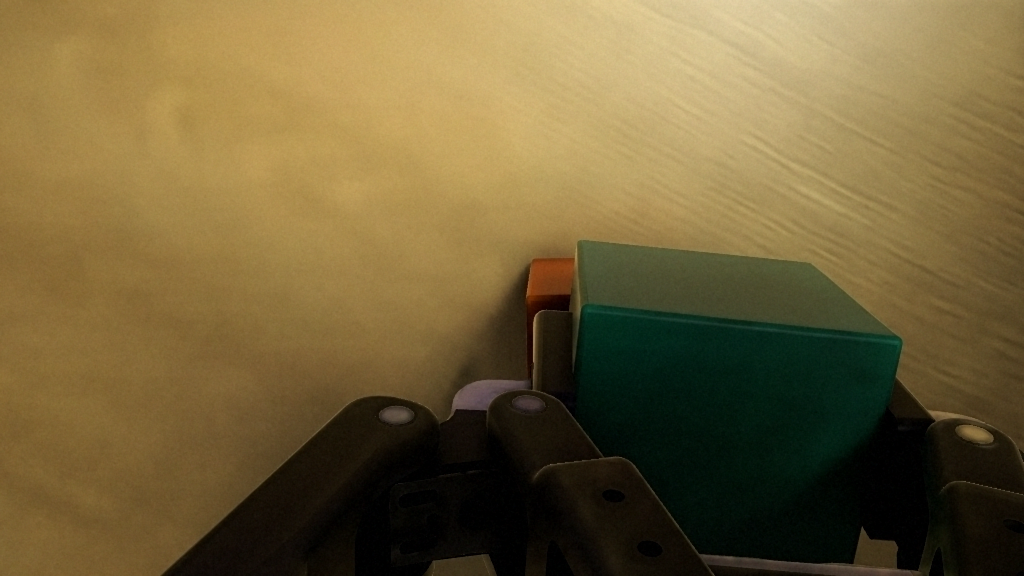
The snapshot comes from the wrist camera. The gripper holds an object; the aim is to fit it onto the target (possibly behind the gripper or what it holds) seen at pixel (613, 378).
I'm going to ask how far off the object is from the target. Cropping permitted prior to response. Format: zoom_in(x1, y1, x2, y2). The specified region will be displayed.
zoom_in(510, 80, 970, 540)
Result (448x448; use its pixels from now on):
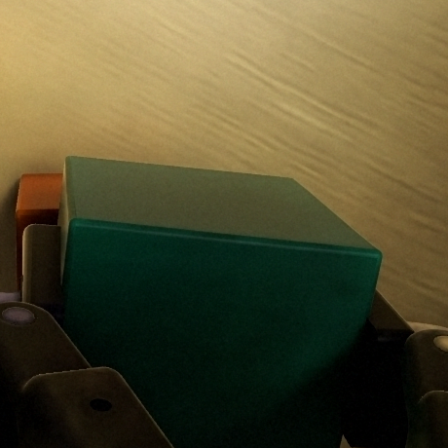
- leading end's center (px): (163, 274)
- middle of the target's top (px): (100, 290)
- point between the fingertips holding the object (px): (175, 274)
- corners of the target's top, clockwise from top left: (13, 209), (189, 207), (184, 368), (17, 367)
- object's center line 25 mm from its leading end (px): (180, 318)
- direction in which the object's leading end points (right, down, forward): [0.05, -0.26, 0.97]
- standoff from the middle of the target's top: 3.1 mm
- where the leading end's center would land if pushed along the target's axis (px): (161, 270)
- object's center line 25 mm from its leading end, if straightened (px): (179, 316)
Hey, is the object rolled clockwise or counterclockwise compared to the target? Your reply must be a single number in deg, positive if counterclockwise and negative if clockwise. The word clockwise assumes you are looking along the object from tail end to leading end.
-7
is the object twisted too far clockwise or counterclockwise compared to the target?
clockwise
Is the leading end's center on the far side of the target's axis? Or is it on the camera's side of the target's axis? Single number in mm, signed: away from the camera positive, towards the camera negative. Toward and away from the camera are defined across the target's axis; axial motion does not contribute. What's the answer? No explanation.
-1.1
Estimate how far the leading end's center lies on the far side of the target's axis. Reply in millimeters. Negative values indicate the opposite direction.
-1.1
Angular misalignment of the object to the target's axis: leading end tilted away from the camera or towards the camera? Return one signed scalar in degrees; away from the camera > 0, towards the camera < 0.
-1
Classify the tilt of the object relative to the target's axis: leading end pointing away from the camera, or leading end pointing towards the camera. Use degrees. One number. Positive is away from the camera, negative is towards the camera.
-1
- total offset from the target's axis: 14.7 mm
